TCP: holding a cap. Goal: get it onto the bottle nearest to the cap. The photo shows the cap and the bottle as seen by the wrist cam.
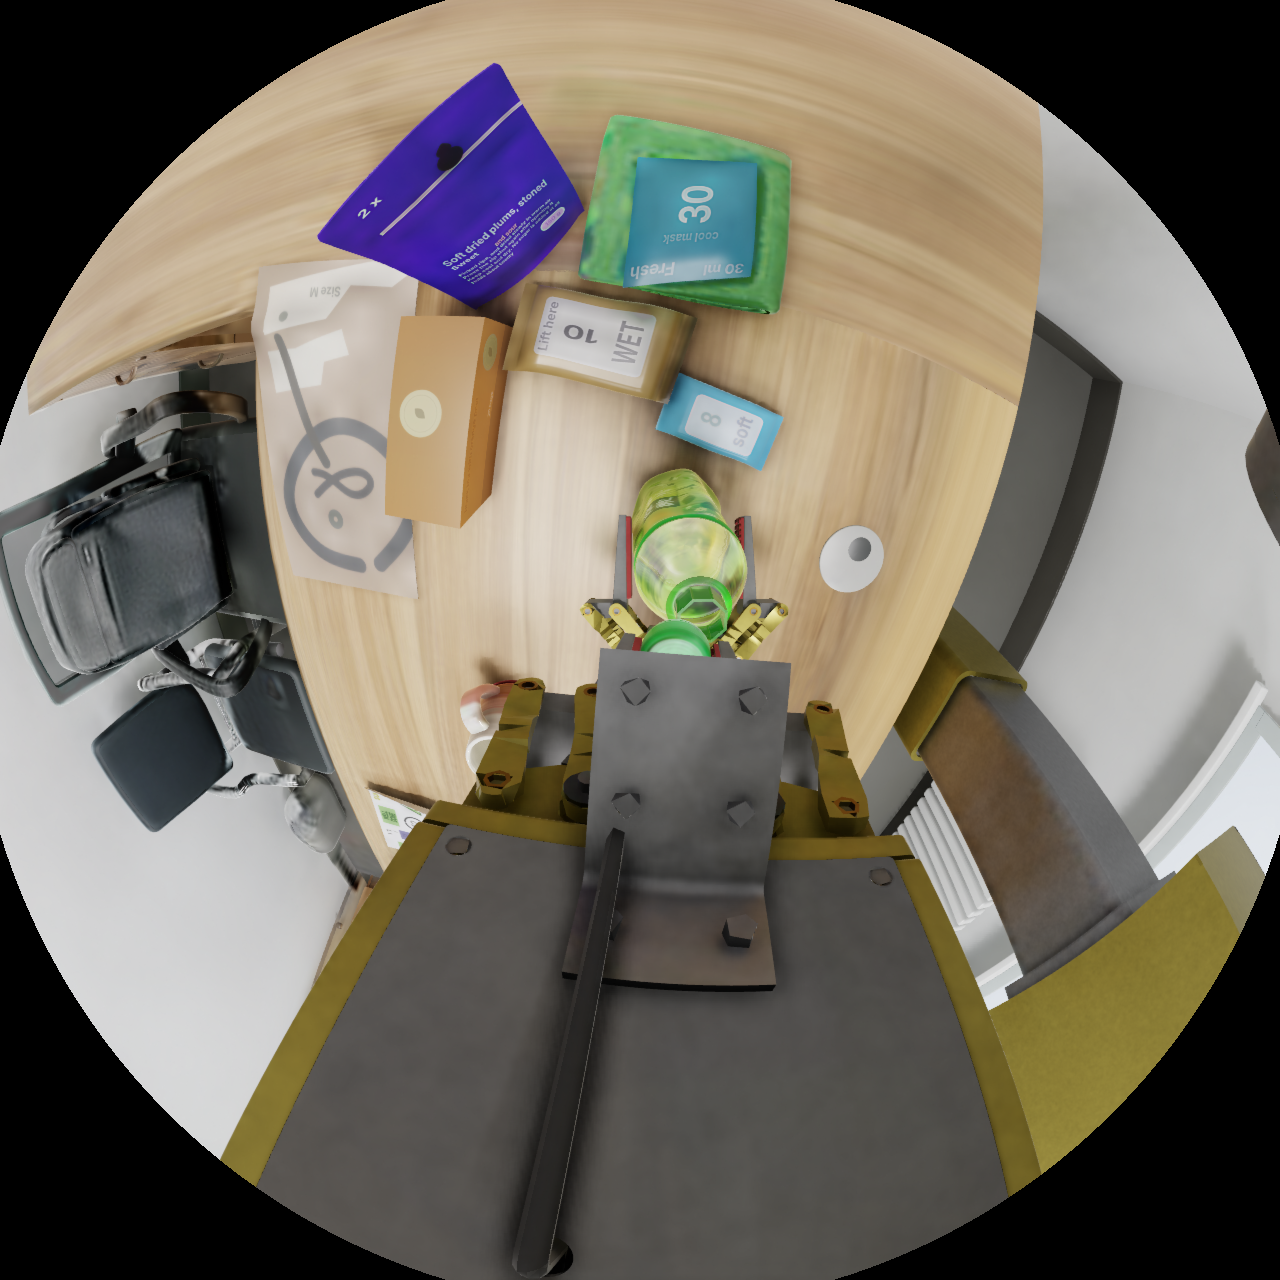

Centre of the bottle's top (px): [702, 621]
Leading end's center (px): [675, 648]
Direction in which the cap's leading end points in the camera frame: [0.09, -0.38, 0.92]
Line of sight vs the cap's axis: 24 degrees

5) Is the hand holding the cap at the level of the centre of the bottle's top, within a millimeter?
No
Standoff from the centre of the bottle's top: 13 mm
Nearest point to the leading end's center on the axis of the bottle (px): [705, 636]
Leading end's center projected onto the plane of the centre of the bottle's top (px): [673, 633]

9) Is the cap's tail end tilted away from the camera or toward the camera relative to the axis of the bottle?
Toward

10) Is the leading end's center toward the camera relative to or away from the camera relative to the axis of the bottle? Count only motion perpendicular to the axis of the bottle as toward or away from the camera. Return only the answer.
Away

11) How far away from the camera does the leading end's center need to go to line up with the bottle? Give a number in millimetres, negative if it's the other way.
-4
